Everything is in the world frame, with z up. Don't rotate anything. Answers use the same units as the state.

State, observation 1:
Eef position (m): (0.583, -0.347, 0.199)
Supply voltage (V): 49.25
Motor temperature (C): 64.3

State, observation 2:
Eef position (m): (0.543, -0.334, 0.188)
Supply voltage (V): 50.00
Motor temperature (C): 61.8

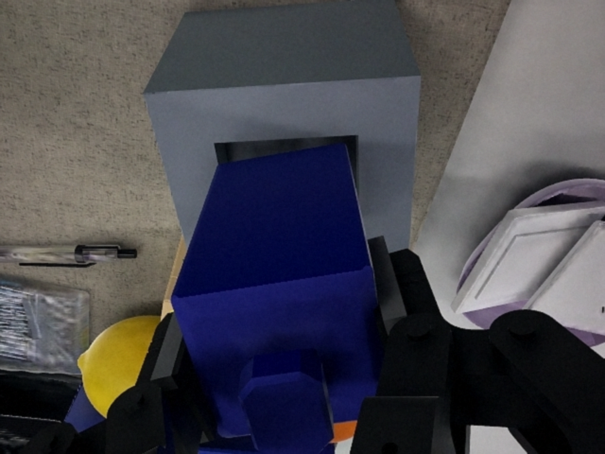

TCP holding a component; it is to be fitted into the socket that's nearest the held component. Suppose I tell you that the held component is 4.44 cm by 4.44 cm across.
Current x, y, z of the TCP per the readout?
(0.543, -0.334, 0.188)
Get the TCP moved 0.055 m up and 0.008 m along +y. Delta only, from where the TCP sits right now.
(0.000, 0.008, 0.055)
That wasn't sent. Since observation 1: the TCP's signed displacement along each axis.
(-0.040, 0.013, -0.011)
